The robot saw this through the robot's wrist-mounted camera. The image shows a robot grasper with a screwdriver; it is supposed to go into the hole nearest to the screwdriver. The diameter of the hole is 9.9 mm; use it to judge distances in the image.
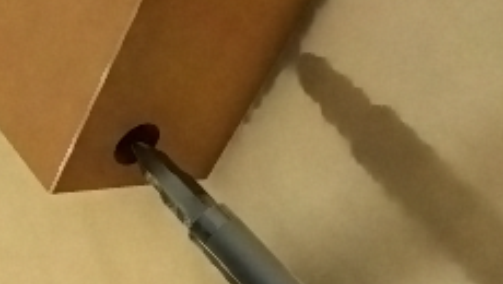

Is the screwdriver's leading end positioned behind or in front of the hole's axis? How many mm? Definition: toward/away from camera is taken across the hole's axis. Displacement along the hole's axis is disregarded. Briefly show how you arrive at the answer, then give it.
Leading end at (133, 142), hole at (137, 144)
Gap along the axis ≈ 0.4 mm
Pushed straight in, it lands at (132, 141)
Its miss has a component of 5.2 px toward the viewer
Scale that way ≈ 3.11 px/mm
Offset = 5.2 / 3.11 = 1.7 mm
So: in front, 1.7 mm
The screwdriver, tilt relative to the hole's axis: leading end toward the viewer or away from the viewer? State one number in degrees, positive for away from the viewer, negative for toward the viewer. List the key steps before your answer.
If it were straight, the screwdriver would be seen about 56° from end-on
It's seen about 57° from end-on
Its tail end leans 57 - 56 = 1° away from the viewer, so its leading end points toward the viewer
So: -1
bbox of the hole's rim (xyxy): [114, 123, 159, 165]
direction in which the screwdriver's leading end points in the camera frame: [-0.63, -0.66, 0.40]
